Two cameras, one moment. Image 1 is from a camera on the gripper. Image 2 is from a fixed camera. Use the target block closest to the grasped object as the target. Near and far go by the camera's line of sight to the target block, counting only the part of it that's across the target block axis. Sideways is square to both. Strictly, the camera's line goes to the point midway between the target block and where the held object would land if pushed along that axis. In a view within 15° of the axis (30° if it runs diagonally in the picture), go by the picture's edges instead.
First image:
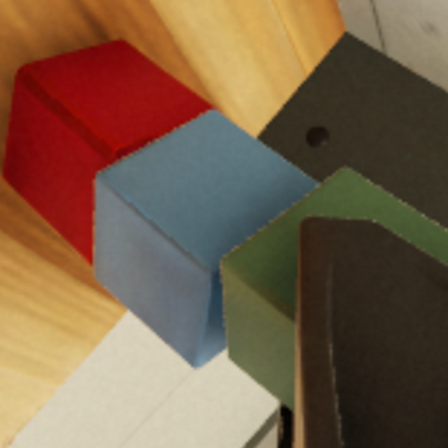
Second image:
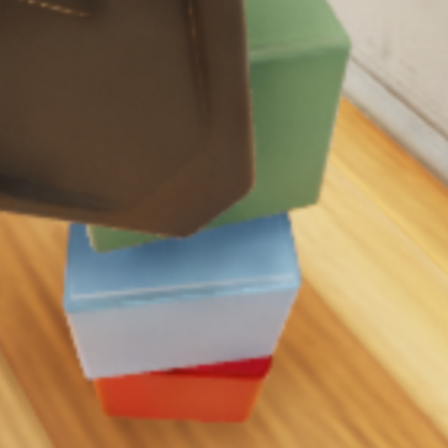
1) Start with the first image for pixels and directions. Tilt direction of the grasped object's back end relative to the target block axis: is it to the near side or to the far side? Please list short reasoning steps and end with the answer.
Leading end at [283, 263]
10 mm back along its center line: [327, 296]
If it were straight, that would be at [328, 297]
The difference has a component of 1.6 px to the near side
At about 1.65 px/mm, that's 1.6 / 1.65 = 1.0 mm
Its back end leans asin(1.0 / 10) = 6° that way, so its leading end points to the far side
Answer: near side

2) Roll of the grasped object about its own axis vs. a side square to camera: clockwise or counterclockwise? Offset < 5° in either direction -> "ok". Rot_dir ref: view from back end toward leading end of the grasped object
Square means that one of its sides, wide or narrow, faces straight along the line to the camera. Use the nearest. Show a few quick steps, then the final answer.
Across its leading end, its midline runs from [220, 311] to [340, 218]
Square to the camera, that would run from [230, 329] to [335, 197]
So it's rolled about 30° clockwise
Answer: clockwise

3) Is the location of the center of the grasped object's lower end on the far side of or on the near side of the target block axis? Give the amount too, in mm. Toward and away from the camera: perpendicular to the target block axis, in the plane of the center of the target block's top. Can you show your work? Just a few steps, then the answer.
The first image: leading end at [283, 263], target block at [263, 284]
The second image: leading end at [190, 144], target block at [180, 189]
Let g be the gap along the axis, d the offset away from the first image's camera, and s the offset downward in the first image
s ≈ -5.0 mm
In the first image it looks 0.4 mm out along the axis: 0.94 g + 0.34 d + 0.01 s = 0.4
In the second image it looks 6.3 mm out along the axis: 0.51 g - 0.65 d - 0.56 s = 6.3
Solving: g = 1.9 mm, d = -3.9 mm
Answer: near side, 3.9 mm

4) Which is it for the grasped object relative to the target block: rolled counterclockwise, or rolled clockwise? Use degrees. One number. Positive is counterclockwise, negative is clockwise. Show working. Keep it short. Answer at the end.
Across its leading end, its midline runs from [220, 311] to [340, 218]
Matched to the target block, that would run from [220, 305] to [339, 225]
So it's rolled about 7° counterclockwise
Answer: +7

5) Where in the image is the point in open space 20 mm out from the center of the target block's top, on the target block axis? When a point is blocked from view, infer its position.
[352, 351]

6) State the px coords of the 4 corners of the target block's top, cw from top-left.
[213, 274], [332, 188], [302, 291], [196, 374]

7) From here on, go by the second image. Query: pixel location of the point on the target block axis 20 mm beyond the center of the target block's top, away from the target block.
[184, 96]

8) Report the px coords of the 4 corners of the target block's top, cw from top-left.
[75, 109], [269, 101], [305, 284], [59, 309]

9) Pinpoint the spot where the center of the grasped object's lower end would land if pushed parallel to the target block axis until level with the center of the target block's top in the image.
[190, 151]

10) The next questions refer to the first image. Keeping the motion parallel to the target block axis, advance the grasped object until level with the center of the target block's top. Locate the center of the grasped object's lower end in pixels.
[275, 257]
